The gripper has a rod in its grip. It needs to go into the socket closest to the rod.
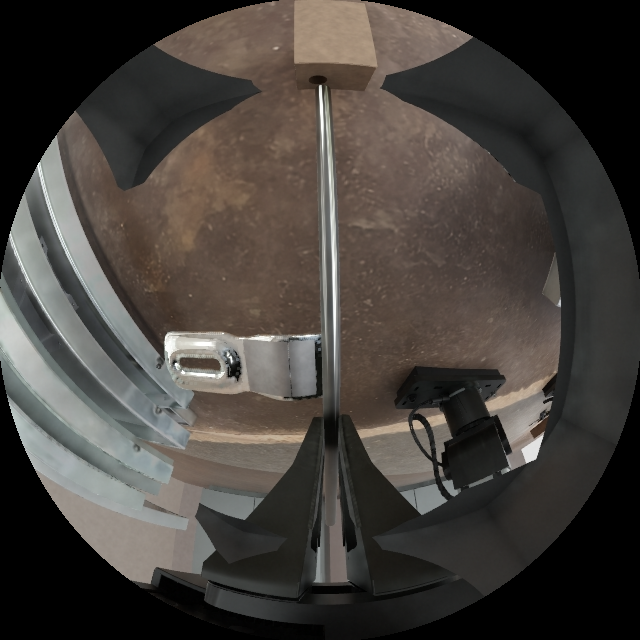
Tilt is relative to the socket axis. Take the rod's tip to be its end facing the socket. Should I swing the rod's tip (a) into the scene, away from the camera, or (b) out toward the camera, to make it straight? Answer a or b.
b

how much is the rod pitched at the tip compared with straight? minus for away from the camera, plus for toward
-15°

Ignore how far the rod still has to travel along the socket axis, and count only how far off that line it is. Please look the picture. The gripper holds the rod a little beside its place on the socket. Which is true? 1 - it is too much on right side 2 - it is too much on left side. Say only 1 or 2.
1

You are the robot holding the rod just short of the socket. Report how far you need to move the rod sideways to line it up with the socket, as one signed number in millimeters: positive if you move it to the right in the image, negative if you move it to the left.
-2.1 mm

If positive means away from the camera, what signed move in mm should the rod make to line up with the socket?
-1.5 mm

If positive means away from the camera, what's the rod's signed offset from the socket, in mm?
+1.5 mm
